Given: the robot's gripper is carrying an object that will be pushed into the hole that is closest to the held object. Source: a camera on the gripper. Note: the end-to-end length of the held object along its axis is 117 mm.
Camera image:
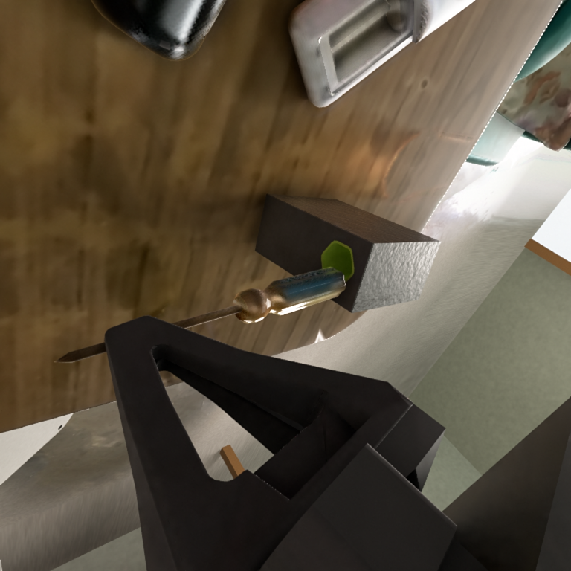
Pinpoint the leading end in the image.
[337, 280]

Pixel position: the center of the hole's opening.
[337, 263]

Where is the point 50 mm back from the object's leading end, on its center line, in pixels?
[252, 305]

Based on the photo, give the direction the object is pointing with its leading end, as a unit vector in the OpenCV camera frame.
[0.72, -0.19, 0.67]

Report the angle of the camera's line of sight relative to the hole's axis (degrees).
42 deg

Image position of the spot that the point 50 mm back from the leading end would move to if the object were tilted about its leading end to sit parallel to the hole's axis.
[248, 291]

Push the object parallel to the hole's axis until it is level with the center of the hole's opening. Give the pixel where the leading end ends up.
[340, 280]

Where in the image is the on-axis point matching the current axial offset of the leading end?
[334, 264]

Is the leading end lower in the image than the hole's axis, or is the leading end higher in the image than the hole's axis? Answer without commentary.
lower

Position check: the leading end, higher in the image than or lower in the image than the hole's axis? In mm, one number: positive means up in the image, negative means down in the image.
-7.7

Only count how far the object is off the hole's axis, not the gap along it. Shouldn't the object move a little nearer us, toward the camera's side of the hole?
No

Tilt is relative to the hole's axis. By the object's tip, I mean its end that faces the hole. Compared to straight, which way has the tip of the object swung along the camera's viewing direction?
Away from the camera

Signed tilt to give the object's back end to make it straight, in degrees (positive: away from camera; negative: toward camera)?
+2°

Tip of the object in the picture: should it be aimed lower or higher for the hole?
lower

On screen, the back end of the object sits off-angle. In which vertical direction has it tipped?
Down
